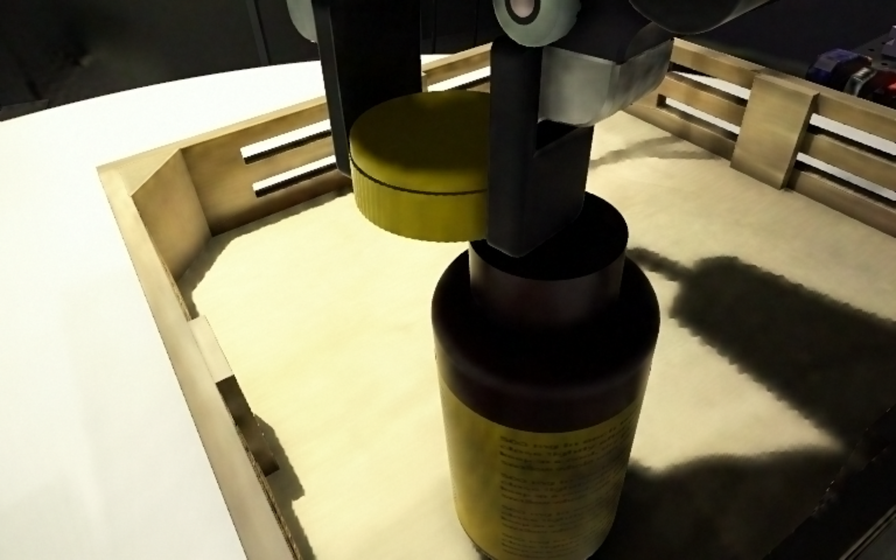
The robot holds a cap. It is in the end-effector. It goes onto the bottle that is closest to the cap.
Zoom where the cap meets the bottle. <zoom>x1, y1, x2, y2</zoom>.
<zoom>190, 0, 730, 540</zoom>
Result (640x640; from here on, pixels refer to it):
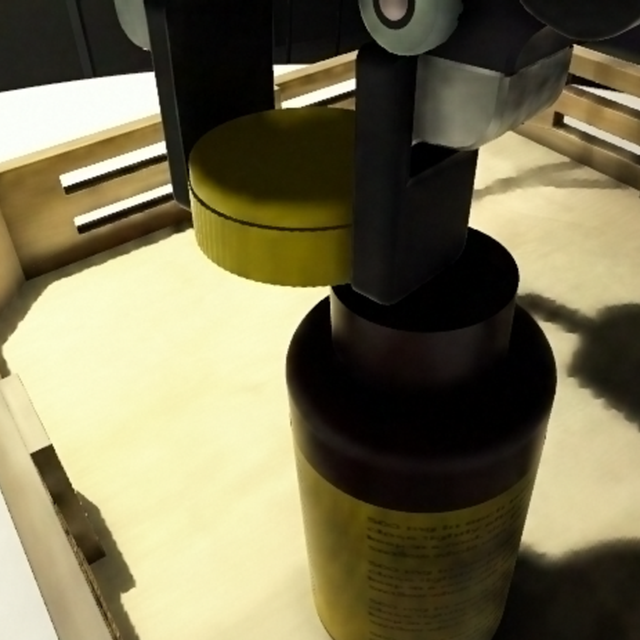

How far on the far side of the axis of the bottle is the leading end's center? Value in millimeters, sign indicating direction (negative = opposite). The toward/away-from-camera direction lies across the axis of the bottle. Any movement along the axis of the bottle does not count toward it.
8

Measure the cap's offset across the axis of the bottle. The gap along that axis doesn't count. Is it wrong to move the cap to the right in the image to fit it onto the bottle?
No

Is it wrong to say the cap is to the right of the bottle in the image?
Yes

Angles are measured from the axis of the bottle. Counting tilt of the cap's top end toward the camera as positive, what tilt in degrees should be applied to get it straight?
4°
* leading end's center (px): (308, 224)
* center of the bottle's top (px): (422, 270)
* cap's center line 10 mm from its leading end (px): (307, 172)
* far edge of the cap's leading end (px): (313, 175)
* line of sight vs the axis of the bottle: 53°
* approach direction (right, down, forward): [0.07, 0.75, 0.66]
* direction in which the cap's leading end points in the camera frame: [0.02, 0.79, 0.61]
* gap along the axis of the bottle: 5 mm
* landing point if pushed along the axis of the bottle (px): (310, 246)
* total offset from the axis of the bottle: 21 mm
